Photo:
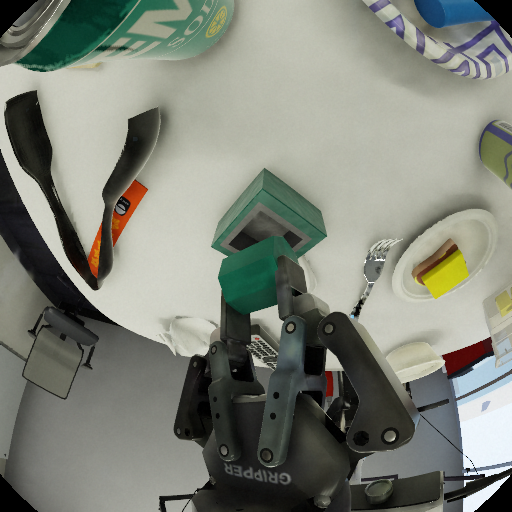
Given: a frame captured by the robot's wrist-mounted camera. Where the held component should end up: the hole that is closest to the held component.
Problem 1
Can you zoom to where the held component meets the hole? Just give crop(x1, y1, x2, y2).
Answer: crop(180, 170, 340, 330)
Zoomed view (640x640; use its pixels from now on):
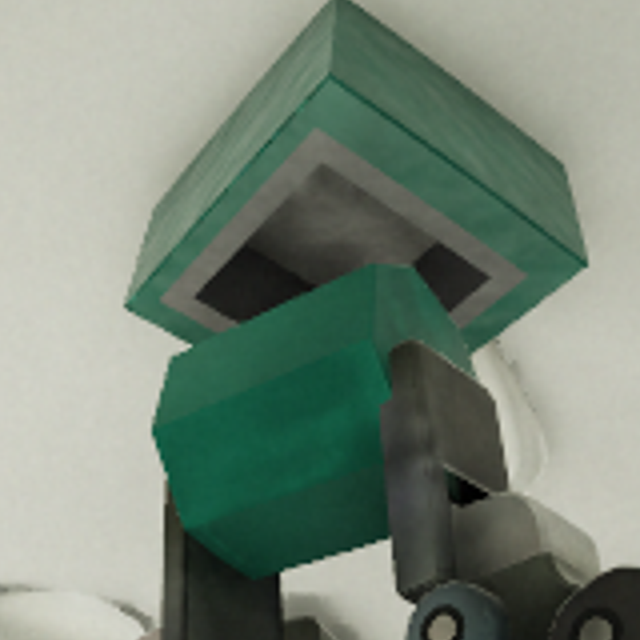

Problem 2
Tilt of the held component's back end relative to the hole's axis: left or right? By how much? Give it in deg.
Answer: Left, 1 degree

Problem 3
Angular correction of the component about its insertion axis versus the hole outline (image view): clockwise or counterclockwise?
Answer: counterclockwise

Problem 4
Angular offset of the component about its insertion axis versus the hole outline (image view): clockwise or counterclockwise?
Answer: clockwise

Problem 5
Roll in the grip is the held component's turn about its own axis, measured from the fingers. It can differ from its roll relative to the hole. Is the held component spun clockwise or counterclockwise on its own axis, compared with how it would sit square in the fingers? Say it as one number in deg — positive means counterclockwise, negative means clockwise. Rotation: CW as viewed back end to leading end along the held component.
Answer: -7

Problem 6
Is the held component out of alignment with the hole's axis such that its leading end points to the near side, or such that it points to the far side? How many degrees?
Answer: Far side, 2 degrees

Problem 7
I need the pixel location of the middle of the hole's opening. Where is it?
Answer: (339, 287)

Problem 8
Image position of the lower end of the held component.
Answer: (338, 341)

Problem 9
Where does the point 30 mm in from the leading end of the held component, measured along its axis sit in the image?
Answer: (325, 475)

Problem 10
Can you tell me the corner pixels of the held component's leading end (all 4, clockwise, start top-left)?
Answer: (215, 347), (409, 259), (464, 334), (277, 410)

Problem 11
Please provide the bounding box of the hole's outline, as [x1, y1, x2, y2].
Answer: [192, 161, 491, 389]

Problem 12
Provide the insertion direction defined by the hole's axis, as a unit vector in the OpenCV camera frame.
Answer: [0.07, -0.71, 0.70]

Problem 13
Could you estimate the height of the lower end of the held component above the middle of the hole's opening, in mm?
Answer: 15 mm

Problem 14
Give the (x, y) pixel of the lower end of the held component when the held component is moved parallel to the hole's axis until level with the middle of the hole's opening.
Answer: (341, 286)

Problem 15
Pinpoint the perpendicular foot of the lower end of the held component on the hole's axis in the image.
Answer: (335, 342)
